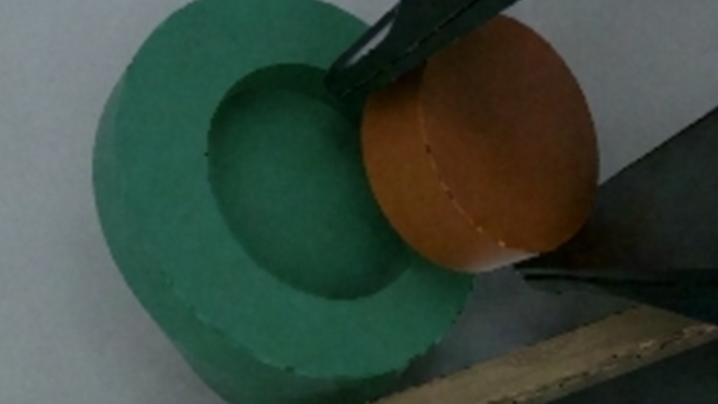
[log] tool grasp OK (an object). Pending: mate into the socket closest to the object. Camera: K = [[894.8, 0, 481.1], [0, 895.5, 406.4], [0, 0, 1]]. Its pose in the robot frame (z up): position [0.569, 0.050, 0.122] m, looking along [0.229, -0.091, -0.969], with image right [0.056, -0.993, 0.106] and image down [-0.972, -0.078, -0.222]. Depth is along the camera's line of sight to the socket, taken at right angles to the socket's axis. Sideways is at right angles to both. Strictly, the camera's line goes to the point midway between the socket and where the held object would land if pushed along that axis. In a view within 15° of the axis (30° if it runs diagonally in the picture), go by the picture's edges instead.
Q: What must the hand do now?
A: Swing the object's tail end 4.1 deg up in the image, pivoting on its leading end. Shift the object 8.8 mm up in the image and 17.2 mm closer to the camera. Then slide it straight in.
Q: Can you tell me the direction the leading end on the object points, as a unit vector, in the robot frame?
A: [0.05, 0.56, -0.83]
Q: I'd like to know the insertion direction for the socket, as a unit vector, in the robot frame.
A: [0.00, 0.52, -0.85]
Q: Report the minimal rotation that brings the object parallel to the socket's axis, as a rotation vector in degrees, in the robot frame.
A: [-3, 3, 2]
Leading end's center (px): (455, 162)
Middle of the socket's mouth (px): (325, 181)
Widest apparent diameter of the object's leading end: 230 px
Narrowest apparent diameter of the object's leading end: 163 px
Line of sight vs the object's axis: 43.2 deg
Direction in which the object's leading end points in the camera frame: [-0.64, 0.09, 0.76]
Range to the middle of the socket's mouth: 14.6 cm
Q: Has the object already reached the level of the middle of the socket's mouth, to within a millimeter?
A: No
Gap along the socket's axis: 8.9 mm
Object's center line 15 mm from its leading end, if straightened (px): (514, 125)
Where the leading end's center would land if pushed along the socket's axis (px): (424, 181)
